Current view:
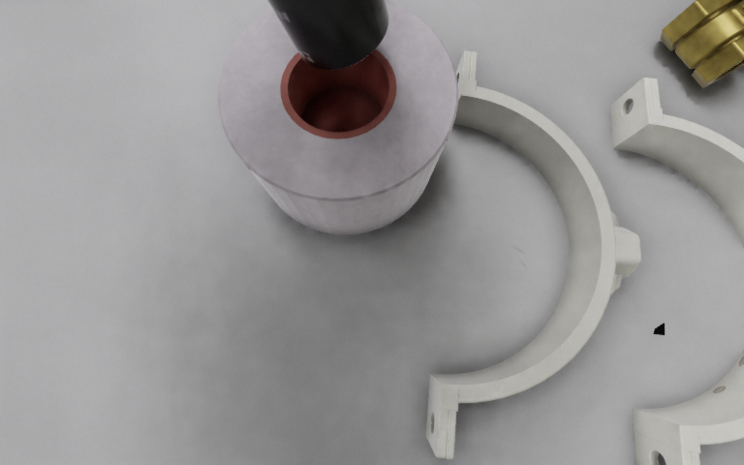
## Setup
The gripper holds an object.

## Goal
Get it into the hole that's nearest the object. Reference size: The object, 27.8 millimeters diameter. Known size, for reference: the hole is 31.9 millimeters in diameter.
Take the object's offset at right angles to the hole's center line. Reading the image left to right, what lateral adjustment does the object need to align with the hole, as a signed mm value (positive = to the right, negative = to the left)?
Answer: -3.1 mm
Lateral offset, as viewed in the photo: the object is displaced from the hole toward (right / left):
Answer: Right
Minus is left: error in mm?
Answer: 3.1 mm
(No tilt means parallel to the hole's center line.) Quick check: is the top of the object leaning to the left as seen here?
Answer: Yes.
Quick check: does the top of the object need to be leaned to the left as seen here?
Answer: No.
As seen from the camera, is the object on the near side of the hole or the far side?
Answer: far
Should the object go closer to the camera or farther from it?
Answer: Closer
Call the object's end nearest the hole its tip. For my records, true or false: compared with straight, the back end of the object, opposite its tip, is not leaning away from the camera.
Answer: False
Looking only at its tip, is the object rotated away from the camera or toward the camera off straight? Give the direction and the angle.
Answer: Toward the camera, 6°
